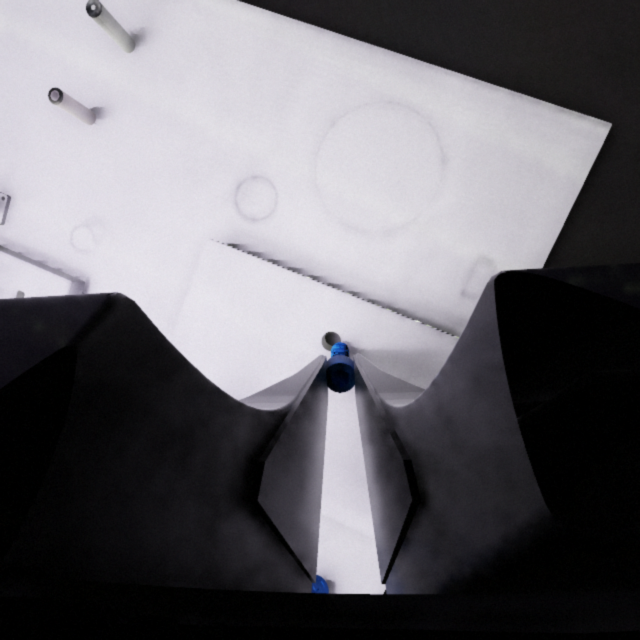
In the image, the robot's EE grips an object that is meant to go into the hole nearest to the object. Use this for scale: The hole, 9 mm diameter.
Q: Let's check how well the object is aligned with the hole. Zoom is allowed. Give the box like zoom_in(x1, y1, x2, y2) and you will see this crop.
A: zoom_in(290, 300, 390, 400)
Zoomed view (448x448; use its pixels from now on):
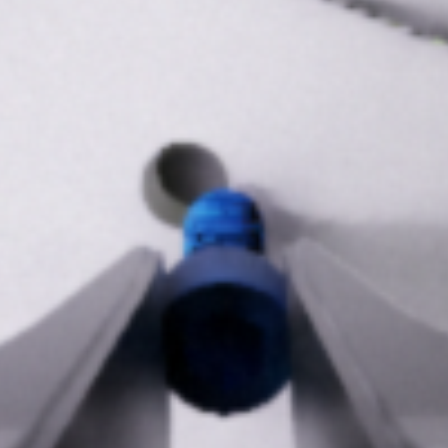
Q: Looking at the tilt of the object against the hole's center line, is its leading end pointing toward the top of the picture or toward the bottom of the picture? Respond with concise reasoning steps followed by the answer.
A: Leading end at (224, 223)
20 mm back along its center line: (223, 307)
If it were straight, that would be at (211, 264)
The difference has a component of 43.7 px toward the bottom of the picture
At about 10.92 px/mm, that's 43.7 / 10.92 = 4.0 mm
Its rear end leans asin(4.0 / 20) = 12° that way, so its leading end points toward the top of the picture
Final answer: Up
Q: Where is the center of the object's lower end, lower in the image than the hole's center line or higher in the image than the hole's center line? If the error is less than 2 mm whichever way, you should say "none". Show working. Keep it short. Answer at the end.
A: Leading end at (224, 223), hole at (185, 185)
Gap along the axis ≈ 1.9 mm
Pushed straight in, it lands at (225, 220)
Its miss has a component of 33.9 px toward the bottom of the picture
Scale that way ≈ 9.39 px/mm
Offset = 33.9 / 9.39 = 3.6 mm
Final answer: Lower
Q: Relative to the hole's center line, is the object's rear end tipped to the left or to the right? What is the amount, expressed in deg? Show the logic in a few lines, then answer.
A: Leading end at (224, 223)
20 mm back along its center line: (223, 307)
If it were straight, that would be at (211, 264)
The difference has a component of 12.6 px to the right
At about 11.1 px/mm, that's 12.6 / 11.1 = 1.1 mm
Its rear end leans asin(1.1 / 20) = 3° that way, so its leading end points to the left
Final answer: Right, 3°
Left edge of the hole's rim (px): (142, 185)
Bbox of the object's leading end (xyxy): [185, 186, 263, 260]
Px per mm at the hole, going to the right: 9.5
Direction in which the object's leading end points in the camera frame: [0.06, -0.29, 0.96]
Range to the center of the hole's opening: 14.9 cm
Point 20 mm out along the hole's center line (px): (166, 220)
